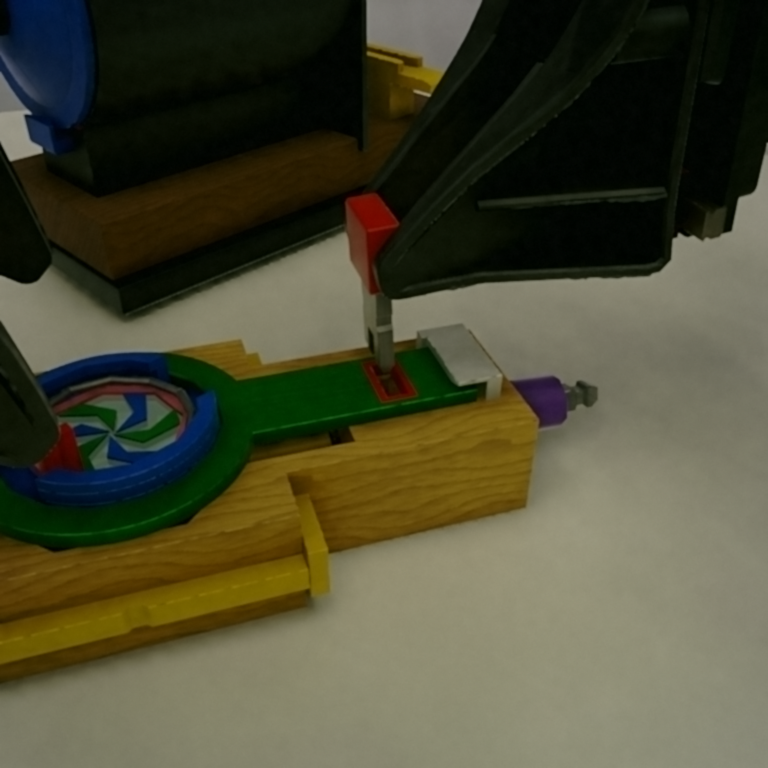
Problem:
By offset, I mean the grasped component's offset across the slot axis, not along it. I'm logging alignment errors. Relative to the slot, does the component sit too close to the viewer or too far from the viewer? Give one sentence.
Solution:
It sits too far from the viewer.

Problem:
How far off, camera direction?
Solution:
1.0 mm too far from the camera.

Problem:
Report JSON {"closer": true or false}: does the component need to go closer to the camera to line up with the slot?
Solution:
{"closer": true}

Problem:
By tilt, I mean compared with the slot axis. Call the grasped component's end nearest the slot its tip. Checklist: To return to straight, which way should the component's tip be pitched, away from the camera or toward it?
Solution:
The tip should be pitched 2° toward the camera.

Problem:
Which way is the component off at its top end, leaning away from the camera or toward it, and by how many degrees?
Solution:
Toward the camera, 2°

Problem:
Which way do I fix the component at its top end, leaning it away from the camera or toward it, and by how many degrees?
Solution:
Away from the camera, 2°

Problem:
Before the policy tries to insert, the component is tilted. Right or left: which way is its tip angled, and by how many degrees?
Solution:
Right, 2 degrees

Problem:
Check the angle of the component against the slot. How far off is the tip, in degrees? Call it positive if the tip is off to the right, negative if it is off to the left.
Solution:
+2°

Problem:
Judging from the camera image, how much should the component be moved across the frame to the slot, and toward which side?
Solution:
2.8 mm toward the right

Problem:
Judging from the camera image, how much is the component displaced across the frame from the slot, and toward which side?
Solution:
2.8 mm toward the left
